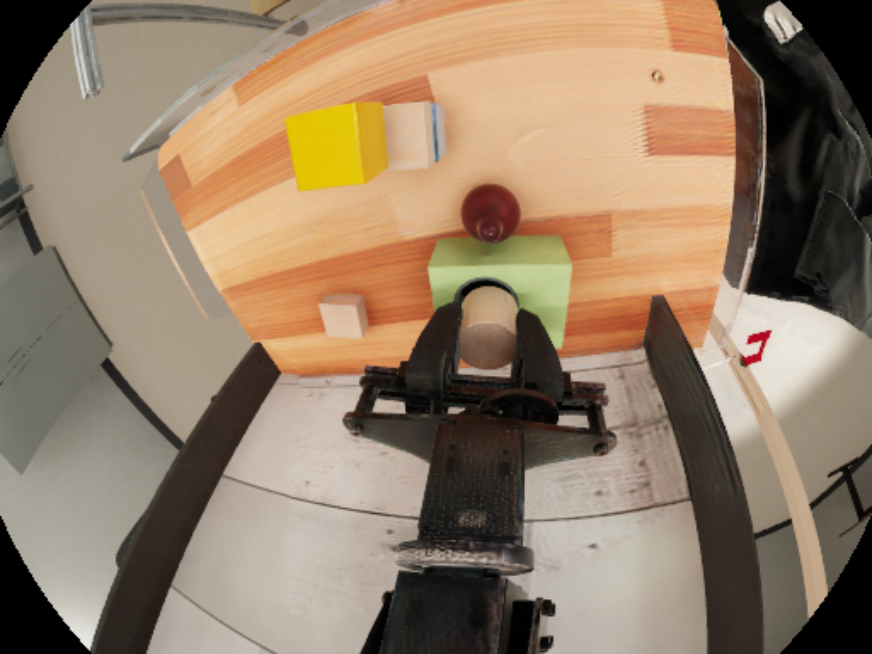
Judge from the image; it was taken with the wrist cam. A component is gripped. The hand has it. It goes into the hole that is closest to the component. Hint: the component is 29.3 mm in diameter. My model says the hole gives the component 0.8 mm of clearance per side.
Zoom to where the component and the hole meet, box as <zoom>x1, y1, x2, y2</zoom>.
<zoom>400, 230, 580, 410</zoom>
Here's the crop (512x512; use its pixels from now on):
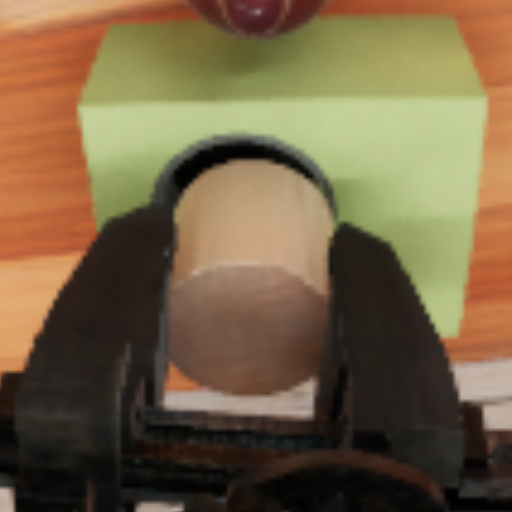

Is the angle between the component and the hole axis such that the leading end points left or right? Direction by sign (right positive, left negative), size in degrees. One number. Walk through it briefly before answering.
Leading end at (252, 226)
30 mm back along its center line: (246, 334)
If it were straight, that would be at (246, 334)
The difference has a component of 0.2 px left
At about 6.25 px/mm, that's 0.2 / 6.25 = 0.0 mm
Its rear end leans asin(0.0 / 30) = 0° that way
Final answer: 0

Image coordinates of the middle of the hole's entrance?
(243, 214)

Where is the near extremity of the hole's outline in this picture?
(246, 141)

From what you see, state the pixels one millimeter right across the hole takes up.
5.4

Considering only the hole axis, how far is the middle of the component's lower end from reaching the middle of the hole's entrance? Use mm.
0.9 mm

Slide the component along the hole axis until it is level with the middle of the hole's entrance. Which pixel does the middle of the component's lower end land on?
(253, 223)
